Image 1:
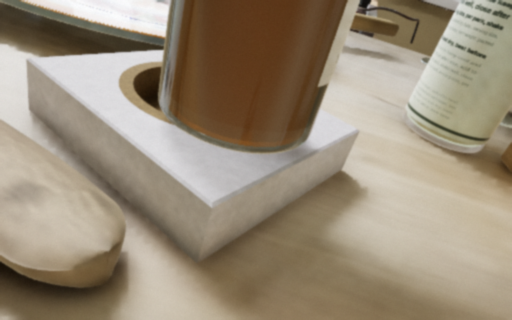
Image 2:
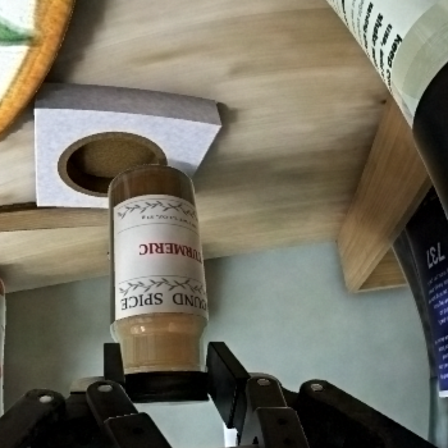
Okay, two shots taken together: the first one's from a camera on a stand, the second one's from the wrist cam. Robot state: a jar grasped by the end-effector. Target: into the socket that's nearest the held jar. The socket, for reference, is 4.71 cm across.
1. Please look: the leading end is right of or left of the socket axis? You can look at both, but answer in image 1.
Right

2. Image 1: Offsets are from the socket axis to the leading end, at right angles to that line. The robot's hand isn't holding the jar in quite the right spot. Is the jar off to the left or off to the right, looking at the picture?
It's off to the right.

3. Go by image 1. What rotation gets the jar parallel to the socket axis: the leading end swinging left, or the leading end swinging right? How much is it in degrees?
Left, 1.1 degrees

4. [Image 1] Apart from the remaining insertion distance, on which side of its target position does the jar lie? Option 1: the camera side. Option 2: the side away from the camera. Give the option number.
1

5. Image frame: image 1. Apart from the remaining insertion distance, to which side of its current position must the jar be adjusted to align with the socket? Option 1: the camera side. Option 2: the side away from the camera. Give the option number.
2

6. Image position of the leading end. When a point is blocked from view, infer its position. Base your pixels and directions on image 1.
(235, 116)

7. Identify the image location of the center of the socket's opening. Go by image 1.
(204, 93)

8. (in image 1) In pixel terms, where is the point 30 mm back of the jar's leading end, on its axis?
(260, 13)

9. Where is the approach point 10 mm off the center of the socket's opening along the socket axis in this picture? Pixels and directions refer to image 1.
(209, 66)

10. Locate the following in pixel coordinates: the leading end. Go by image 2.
(150, 187)

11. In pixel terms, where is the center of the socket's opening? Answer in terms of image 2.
(112, 168)

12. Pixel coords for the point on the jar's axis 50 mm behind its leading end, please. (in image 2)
(156, 273)

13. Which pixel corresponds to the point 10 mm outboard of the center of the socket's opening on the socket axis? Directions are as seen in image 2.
(113, 183)

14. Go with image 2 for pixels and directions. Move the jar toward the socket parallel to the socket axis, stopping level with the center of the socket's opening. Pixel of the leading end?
(150, 181)

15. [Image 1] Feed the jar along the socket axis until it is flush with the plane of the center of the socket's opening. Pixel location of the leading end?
(232, 128)

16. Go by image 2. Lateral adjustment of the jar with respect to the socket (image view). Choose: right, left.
Left

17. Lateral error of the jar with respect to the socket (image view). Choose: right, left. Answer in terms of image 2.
Right

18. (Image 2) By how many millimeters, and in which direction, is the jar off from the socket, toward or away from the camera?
14 mm away from the camera
